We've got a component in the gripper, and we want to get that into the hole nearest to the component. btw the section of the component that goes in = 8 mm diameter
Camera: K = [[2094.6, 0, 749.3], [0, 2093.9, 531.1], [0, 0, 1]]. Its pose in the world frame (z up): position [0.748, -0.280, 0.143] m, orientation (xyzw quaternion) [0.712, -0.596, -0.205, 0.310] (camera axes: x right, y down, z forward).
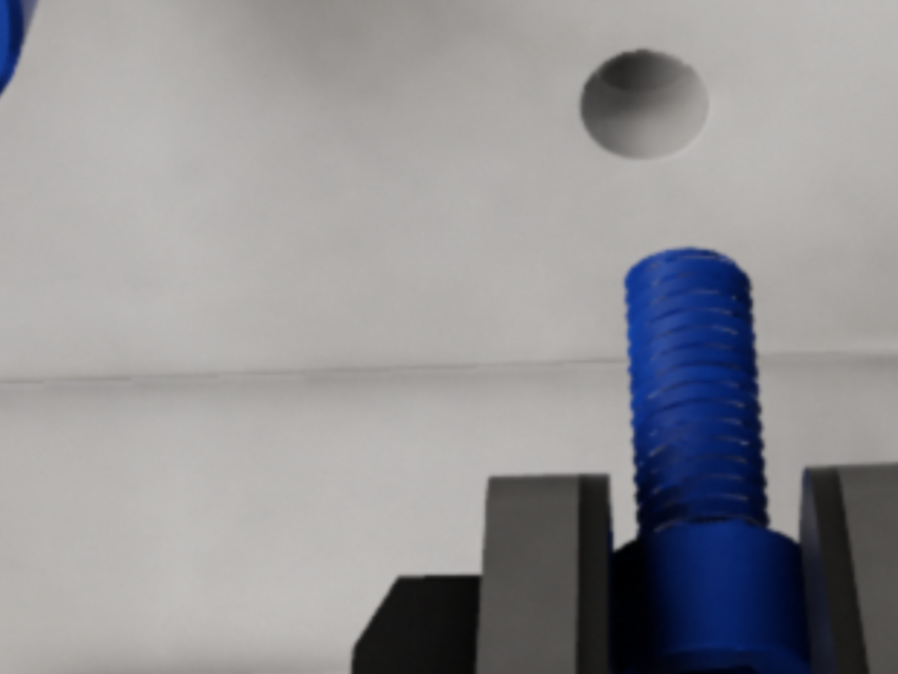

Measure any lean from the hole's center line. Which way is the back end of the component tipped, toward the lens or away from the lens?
Away from the lens
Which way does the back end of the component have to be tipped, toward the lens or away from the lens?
Toward the lens
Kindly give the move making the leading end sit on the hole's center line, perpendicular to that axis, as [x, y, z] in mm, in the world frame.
[-0.4, 1.8, 0.0]
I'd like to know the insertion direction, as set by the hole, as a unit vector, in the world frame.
[0.00, 0.00, -1.00]
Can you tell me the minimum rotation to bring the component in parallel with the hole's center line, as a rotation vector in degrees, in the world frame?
[-4, 20, 0]
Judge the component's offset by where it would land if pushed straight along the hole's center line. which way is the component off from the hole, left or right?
right
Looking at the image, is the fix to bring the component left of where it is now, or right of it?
The fix is to bring it left.
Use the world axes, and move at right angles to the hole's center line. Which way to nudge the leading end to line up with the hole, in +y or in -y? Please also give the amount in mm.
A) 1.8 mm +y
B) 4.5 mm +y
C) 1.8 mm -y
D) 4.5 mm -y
A
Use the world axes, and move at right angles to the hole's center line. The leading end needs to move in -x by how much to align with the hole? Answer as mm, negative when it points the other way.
0.4
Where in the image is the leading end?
(687, 281)
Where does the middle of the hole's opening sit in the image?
(645, 107)
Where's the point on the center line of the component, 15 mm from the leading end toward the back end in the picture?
(700, 489)
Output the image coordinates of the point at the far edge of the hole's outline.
(649, 161)
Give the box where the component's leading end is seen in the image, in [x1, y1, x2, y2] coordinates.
[624, 245, 751, 315]
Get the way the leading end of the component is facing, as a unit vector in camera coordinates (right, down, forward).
[-0.07, -0.89, 0.44]
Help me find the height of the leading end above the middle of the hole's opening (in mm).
20.7
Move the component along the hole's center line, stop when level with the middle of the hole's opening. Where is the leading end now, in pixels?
(671, 106)
